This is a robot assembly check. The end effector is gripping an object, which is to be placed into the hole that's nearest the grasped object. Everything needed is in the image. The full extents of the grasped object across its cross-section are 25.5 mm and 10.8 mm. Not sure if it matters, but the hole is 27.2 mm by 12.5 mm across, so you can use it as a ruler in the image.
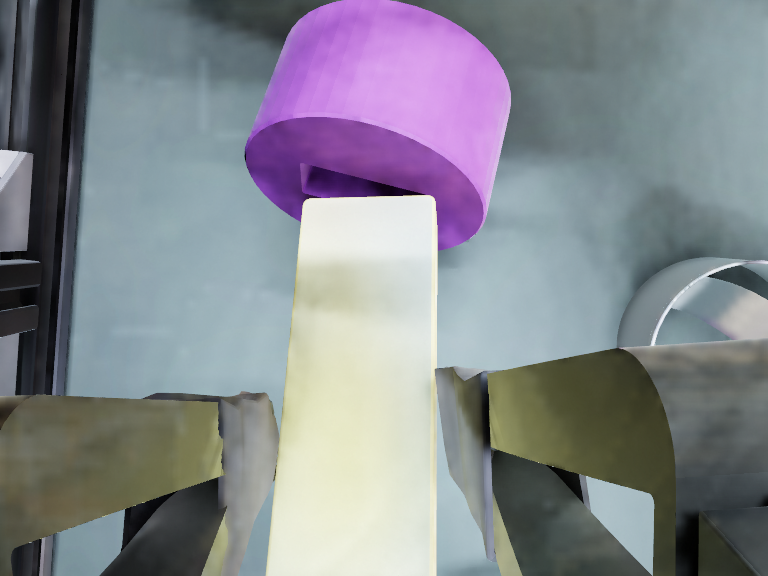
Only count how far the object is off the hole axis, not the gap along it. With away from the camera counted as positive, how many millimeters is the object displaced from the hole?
-7.3 mm
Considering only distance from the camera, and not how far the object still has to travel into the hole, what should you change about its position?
Move it farther from the camera
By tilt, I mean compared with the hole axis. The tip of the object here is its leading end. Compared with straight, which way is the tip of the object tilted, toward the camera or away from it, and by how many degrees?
Away from the camera, 6°
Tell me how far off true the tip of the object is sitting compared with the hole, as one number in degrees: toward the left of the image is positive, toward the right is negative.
11°
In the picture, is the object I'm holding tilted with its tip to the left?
Yes
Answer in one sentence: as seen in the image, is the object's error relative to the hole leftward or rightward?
Its error is rightward.
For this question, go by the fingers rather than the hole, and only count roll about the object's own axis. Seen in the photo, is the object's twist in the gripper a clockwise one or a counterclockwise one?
It's a counterclockwise twist.
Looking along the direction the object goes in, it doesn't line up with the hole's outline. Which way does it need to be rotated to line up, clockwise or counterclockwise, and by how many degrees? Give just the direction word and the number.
clockwise 10
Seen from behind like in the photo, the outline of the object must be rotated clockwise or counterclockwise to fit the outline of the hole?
clockwise
